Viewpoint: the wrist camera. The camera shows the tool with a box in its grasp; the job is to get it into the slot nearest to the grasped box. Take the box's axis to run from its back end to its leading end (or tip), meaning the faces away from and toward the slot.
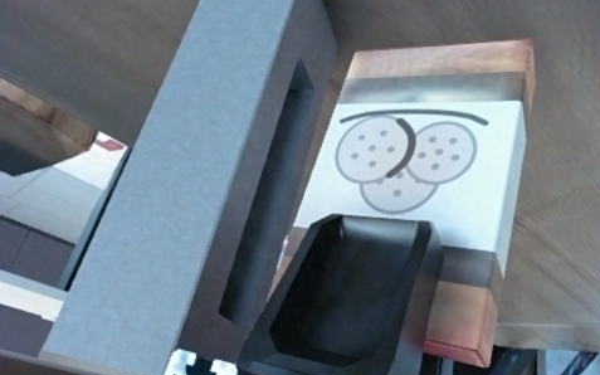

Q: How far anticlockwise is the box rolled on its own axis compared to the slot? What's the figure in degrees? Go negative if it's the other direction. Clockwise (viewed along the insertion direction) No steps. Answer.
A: -1
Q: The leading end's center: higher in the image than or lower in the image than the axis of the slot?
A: Higher
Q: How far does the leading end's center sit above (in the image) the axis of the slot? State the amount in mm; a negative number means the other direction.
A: +2.9
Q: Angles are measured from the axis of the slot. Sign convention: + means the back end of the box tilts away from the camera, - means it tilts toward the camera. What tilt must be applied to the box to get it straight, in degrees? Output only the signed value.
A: +9
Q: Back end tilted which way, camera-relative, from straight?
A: Toward the camera.
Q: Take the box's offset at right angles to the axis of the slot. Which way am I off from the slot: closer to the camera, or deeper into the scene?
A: Deeper into the scene.
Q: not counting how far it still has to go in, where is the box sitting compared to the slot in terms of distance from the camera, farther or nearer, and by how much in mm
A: farther, 1.6 mm
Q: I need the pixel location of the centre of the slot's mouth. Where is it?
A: (274, 183)
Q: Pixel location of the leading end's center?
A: (327, 176)
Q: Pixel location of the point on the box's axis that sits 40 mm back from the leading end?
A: (482, 186)
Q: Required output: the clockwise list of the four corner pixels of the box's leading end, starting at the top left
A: (355, 47), (372, 84), (294, 322), (264, 302)
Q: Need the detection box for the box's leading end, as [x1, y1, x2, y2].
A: [264, 47, 372, 322]
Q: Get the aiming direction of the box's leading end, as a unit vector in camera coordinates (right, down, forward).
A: [-0.87, -0.08, 0.49]
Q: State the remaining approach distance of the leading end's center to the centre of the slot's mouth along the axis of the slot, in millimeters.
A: 14.4 mm
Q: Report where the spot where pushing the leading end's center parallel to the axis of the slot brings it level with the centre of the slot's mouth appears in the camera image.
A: (277, 172)
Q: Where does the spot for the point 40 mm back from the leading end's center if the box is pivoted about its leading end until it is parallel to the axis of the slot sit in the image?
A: (485, 187)
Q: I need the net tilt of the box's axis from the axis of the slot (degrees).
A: 9 deg
